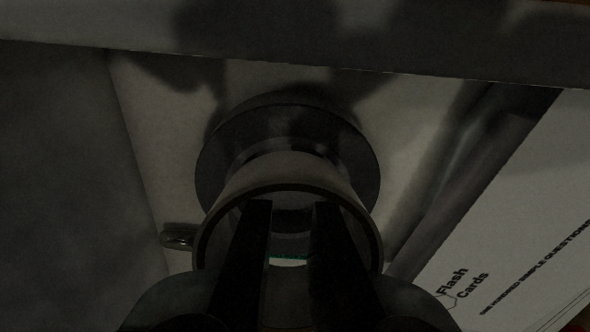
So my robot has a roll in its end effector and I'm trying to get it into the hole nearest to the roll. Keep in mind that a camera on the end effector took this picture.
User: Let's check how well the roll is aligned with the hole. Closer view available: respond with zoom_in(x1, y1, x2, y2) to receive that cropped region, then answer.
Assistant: zoom_in(130, 2, 460, 332)
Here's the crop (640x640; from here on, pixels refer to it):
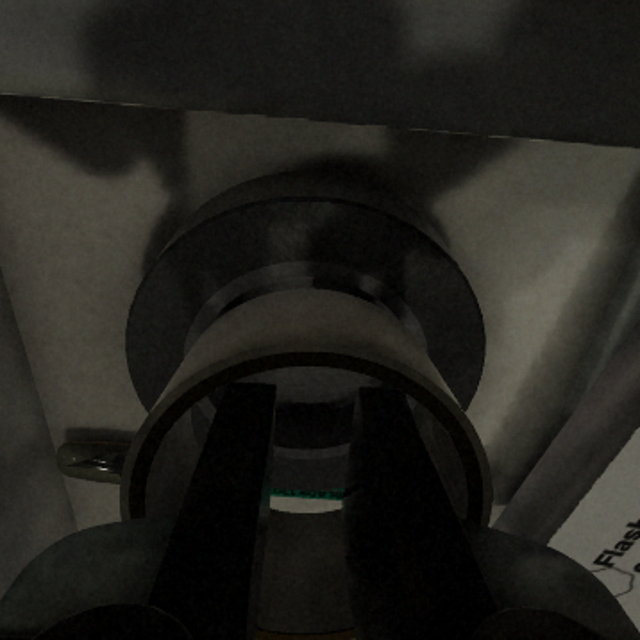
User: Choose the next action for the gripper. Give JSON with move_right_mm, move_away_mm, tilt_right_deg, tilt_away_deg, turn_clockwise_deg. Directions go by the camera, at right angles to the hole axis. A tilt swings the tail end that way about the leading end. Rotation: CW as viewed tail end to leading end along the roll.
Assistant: {"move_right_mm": -0.4, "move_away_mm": 10.6, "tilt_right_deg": -1, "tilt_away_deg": 13, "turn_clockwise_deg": 0}
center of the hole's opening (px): (306, 373)
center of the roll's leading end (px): (307, 417)
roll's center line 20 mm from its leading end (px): (307, 498)
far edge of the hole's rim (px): (305, 449)
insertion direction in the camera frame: [-0.01, -0.51, 0.86]
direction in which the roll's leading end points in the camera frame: [-0.03, -0.31, 0.95]
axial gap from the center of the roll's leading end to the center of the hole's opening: 26 mm
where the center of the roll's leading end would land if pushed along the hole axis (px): (309, 334)
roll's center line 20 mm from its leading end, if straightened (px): (305, 523)
